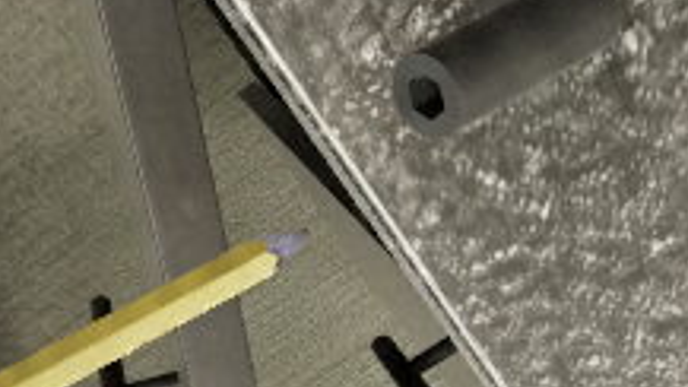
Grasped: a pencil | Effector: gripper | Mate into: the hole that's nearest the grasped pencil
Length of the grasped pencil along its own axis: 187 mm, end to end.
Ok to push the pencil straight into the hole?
No. Tilt the pencil's rear end 5° away from the camera, pivoting on its leading end. Move the pencil 10.9 mm up in the image and 3.6 mm towards the camera. Then push it straight in.
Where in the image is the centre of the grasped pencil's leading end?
(307, 233)
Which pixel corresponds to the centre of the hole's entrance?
(425, 97)
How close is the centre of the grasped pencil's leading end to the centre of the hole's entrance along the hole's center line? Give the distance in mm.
31.0 mm
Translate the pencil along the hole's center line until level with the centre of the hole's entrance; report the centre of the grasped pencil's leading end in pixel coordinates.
(442, 156)
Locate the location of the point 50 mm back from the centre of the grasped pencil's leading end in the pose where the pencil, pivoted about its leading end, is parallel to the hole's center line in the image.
(71, 366)
